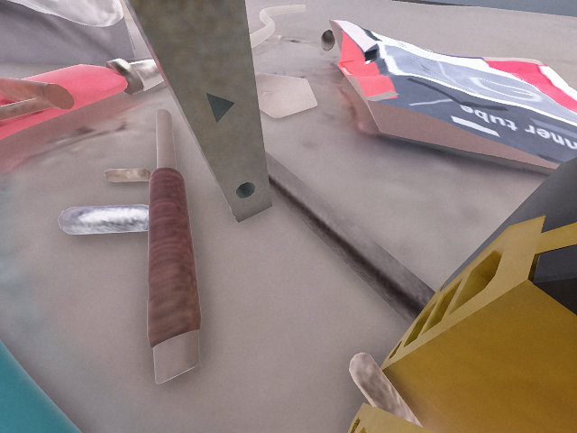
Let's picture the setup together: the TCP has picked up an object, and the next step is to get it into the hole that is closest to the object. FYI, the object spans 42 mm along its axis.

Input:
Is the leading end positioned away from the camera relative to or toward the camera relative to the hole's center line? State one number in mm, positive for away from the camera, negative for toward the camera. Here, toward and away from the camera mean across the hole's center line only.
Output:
+3
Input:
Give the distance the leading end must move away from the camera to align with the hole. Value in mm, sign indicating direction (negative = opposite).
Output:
-3
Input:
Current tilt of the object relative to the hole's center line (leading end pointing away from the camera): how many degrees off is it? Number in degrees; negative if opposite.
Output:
-23
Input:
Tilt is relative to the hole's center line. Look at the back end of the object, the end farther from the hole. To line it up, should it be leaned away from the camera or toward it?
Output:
Toward it
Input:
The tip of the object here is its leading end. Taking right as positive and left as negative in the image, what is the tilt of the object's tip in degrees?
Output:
-3°
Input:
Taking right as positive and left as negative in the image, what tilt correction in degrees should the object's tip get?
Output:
3°
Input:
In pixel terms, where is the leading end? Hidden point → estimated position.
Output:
x=358, y=362
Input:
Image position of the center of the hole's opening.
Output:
x=245, y=190
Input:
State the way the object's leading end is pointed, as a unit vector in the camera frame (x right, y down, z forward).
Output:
[-0.60, -0.80, 0.06]
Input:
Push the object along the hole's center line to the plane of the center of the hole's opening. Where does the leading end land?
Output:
x=248, y=193
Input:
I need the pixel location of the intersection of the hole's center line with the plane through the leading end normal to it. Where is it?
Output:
x=360, y=366
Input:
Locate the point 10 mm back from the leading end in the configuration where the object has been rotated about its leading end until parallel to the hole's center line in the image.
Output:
x=387, y=406
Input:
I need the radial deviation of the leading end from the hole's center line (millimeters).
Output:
3 mm
